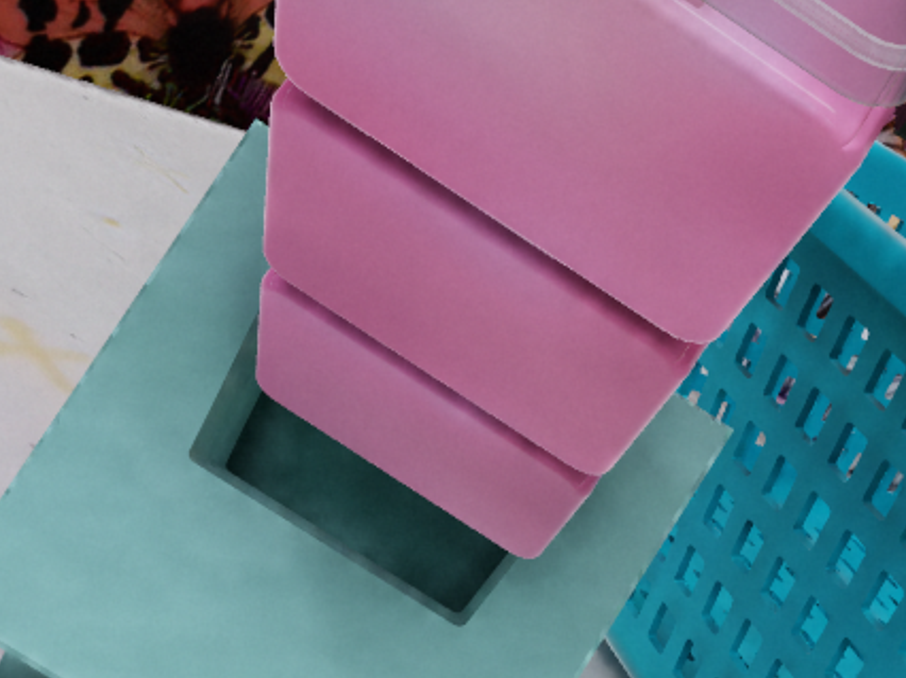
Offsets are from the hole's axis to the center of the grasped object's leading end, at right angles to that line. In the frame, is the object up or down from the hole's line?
It's up from the line in the frame.
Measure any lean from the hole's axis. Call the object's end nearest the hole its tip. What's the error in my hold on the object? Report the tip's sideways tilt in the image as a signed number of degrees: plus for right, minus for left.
-8.0°
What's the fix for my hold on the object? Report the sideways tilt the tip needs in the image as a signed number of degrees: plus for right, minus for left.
8.0°
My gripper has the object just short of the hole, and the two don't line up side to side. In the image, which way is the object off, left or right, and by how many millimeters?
Right, 7 mm
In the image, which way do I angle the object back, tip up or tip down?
Tip up
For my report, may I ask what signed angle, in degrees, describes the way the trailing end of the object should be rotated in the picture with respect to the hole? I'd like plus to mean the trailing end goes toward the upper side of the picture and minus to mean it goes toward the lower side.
-14.7°
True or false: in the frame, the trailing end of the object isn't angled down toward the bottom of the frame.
True
